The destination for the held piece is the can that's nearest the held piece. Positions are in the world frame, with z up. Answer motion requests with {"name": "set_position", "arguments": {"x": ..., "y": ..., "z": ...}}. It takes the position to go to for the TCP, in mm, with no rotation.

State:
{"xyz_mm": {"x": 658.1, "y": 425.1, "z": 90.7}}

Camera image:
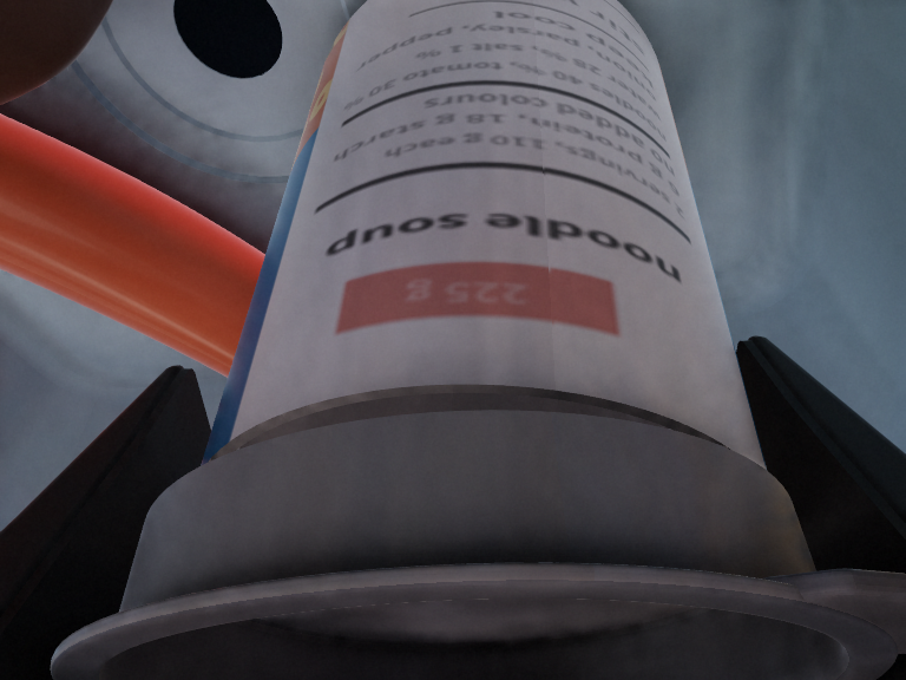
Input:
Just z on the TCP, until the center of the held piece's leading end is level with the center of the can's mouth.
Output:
{"name": "set_position", "arguments": {"x": 658.1, "y": 425.1, "z": 85.5}}
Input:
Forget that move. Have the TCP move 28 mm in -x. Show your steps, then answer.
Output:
Now at {"x": 658.1, "y": 425.1, "z": 90.7}
Move by {"x": -28.0, "y": 0.0, "z": 0.0}
x: 658.1 - 28.0 = 630.1
y: 425.1 + 0.0 = 425.1
z: 90.7 + 0.0 = 90.7
Answer: {"name": "set_position", "arguments": {"x": 630.1, "y": 425.1, "z": 90.7}}
